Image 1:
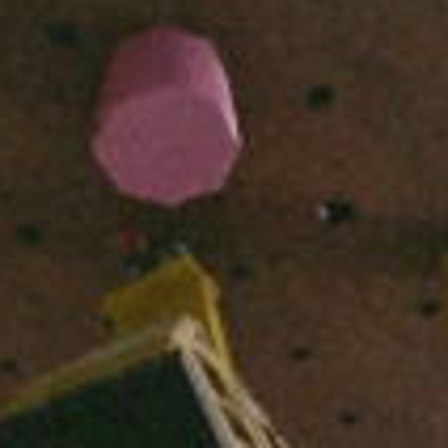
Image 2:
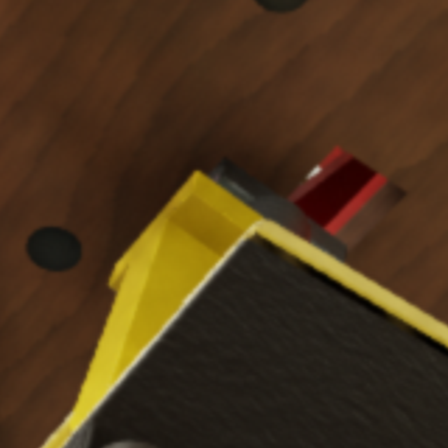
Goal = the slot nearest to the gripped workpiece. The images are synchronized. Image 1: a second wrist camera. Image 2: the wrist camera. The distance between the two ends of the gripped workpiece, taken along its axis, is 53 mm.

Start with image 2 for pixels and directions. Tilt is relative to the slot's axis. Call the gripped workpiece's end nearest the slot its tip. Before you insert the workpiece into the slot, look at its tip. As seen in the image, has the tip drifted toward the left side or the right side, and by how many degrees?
The right side, 5.2 degrees
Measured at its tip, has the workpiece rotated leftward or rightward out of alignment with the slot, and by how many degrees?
Rightward, 5.2°
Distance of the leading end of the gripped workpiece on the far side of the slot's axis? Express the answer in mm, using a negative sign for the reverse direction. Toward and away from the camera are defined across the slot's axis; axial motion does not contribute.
-3
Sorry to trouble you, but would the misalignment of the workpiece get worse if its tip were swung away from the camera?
Yes
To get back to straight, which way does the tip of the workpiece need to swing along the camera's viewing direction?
Toward the camera
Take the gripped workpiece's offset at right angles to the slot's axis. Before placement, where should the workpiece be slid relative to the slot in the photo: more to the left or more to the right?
It should be slid more to the right.
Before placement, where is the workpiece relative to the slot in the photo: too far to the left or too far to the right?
It's too far to the left.
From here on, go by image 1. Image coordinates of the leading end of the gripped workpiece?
(153, 252)
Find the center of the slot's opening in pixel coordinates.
(137, 254)
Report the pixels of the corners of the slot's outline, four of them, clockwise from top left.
(104, 238), (133, 225), (170, 269), (142, 280)
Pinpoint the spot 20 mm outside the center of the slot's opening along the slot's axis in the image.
(133, 312)
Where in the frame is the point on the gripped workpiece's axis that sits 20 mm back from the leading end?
(162, 308)
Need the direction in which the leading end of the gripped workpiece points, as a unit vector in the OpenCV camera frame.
[-0.14, -0.58, 0.80]
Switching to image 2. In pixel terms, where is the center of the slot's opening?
(318, 224)
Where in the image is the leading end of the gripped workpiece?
(276, 213)
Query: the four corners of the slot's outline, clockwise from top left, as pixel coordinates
(338, 145), (407, 190), (299, 299), (232, 258)
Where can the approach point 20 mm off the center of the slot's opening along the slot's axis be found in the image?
(311, 347)
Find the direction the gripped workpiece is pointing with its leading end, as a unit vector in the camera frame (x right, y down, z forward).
[0.16, -0.57, 0.80]
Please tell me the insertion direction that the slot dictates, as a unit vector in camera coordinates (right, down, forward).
[0.08, -0.66, 0.75]
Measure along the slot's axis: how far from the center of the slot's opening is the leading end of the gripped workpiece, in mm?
2 mm
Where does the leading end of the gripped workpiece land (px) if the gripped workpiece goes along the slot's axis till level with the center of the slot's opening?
(277, 201)
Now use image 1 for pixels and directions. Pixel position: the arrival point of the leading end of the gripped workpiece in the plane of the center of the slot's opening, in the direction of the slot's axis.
(154, 246)
